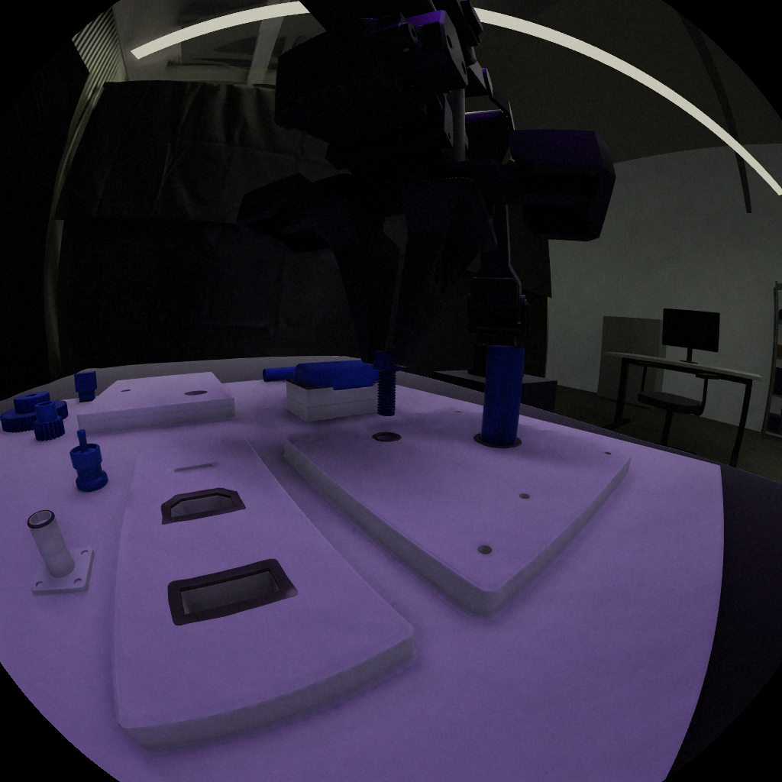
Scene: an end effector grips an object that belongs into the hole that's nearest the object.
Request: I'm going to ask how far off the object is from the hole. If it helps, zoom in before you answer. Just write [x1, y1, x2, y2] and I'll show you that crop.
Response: [330, 330, 460, 460]
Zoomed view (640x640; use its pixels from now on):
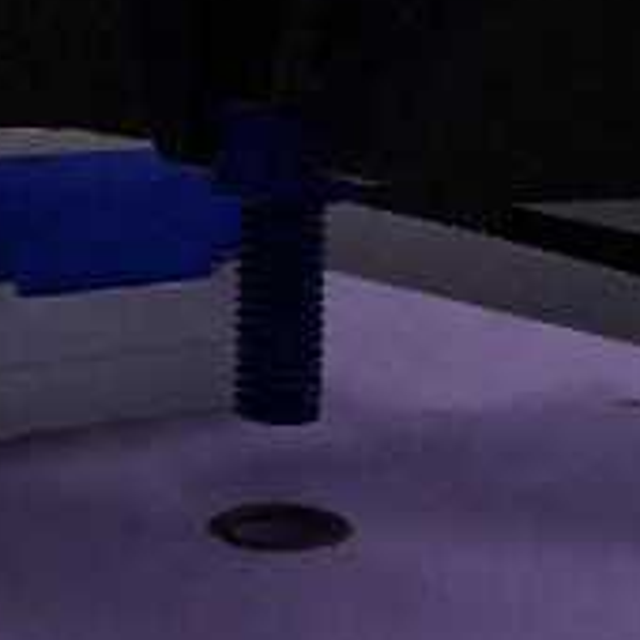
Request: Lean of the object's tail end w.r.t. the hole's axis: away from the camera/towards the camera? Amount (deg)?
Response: Away, 1°
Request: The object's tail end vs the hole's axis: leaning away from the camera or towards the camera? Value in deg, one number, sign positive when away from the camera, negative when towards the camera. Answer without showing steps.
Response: 1
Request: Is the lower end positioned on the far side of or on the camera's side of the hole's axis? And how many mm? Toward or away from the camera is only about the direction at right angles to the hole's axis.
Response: Far side, 9.0 mm
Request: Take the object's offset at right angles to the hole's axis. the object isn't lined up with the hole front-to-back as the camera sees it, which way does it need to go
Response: forward, toward the camera
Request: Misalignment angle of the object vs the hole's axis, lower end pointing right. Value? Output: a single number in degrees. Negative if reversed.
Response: -1
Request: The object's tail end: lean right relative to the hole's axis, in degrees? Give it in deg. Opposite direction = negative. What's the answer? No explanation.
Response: 1
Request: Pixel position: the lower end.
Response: x=277, y=416
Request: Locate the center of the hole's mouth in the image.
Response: x=280, y=526
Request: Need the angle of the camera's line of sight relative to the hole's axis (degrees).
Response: 71°
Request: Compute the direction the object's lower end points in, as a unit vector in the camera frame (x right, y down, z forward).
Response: [-0.05, 0.98, 0.17]
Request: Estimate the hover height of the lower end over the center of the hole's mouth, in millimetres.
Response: 7.7 mm
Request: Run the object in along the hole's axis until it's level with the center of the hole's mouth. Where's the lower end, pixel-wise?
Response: x=275, y=495
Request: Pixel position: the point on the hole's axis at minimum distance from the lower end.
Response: x=282, y=442
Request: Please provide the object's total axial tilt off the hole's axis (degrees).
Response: 2°
